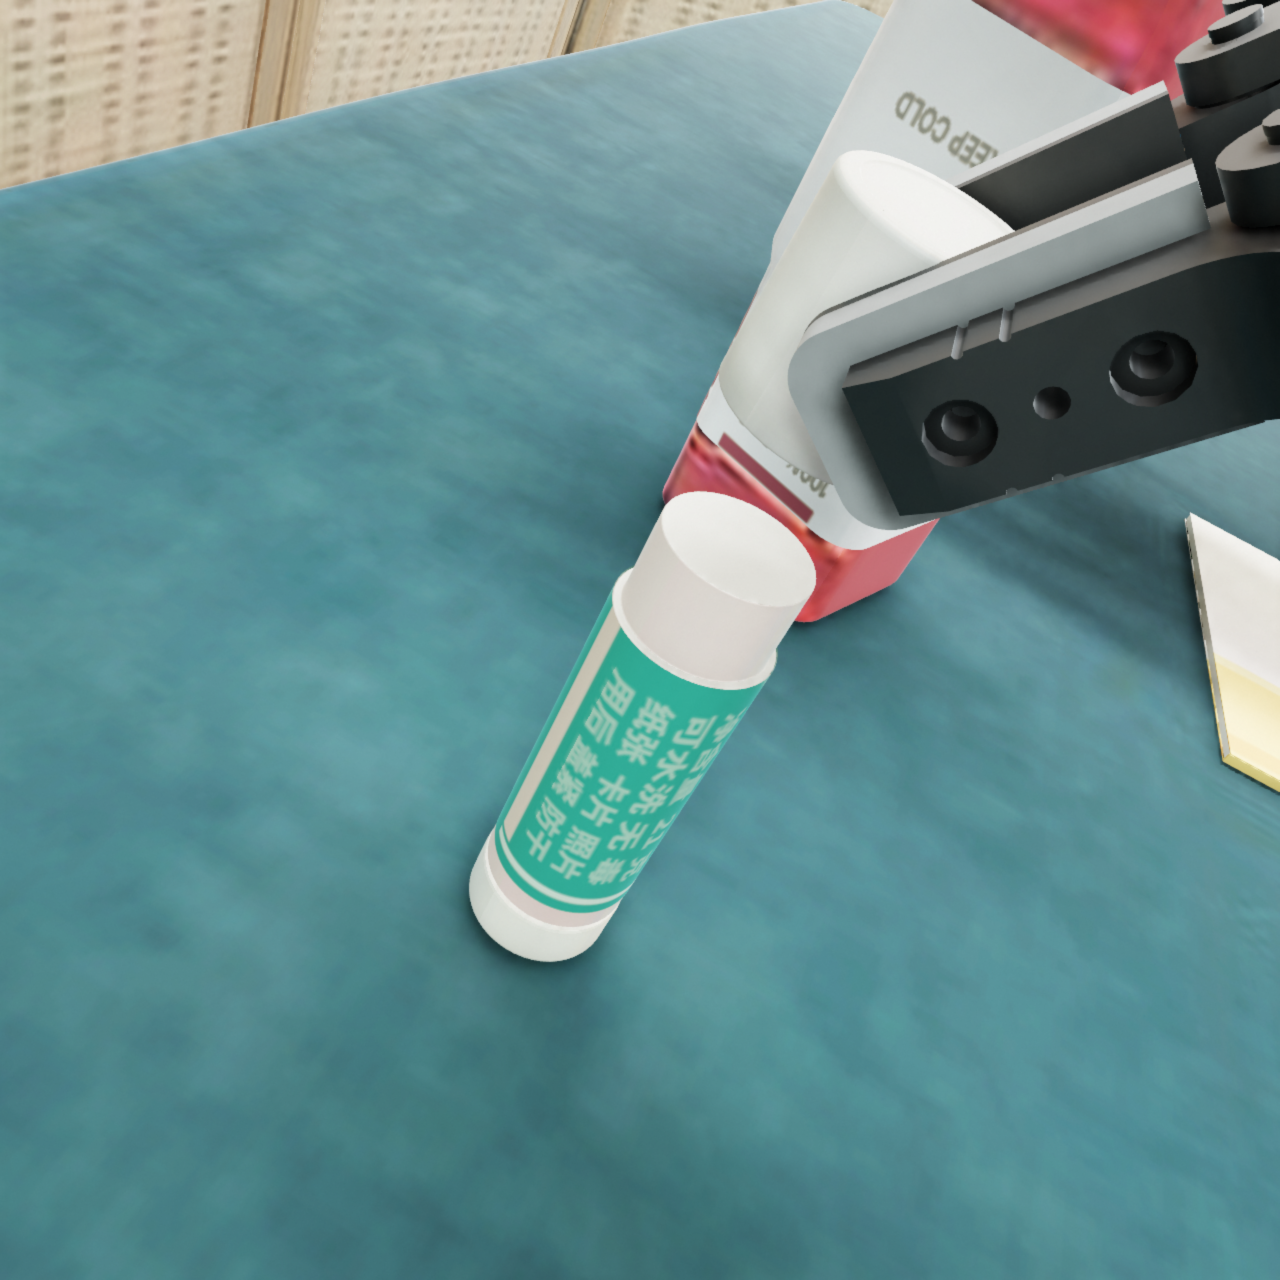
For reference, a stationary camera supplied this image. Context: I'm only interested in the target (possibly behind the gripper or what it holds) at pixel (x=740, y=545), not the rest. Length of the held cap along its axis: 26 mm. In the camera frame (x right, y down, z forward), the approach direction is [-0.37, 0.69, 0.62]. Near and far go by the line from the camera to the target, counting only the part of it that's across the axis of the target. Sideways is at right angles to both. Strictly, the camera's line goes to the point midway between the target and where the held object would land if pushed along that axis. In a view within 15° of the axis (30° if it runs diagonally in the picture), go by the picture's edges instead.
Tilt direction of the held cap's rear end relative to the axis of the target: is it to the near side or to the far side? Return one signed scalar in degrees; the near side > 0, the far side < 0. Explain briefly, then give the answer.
Leading end at [815, 419]
20 mm back along its center line: [914, 269]
If it were straight, that would be at [904, 262]
The difference has a component of 0.9 px to the near side
At about 2.93 px/mm, that's 0.9 / 2.93 = 0.3 mm
Its rear end leans asin(0.3 / 20) = 1° that way, so its leading end points to the far side
So: 1
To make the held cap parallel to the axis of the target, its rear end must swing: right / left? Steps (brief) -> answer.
Leading end at [815, 419]
20 mm back along its center line: [914, 269]
If it were straight, that would be at [904, 262]
The difference has a component of 11.4 px right
At about 9.66 px/mm, that's 11.4 / 9.66 = 1.2 mm
Its rear end leans asin(1.2 / 20) = 3° that way, so its leading end points left
So: Left
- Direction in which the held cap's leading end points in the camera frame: [-0.41, 0.65, 0.63]
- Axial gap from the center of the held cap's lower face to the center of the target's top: 21.4 mm
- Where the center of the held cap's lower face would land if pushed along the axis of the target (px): [736, 557]
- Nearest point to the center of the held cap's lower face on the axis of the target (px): [818, 408]
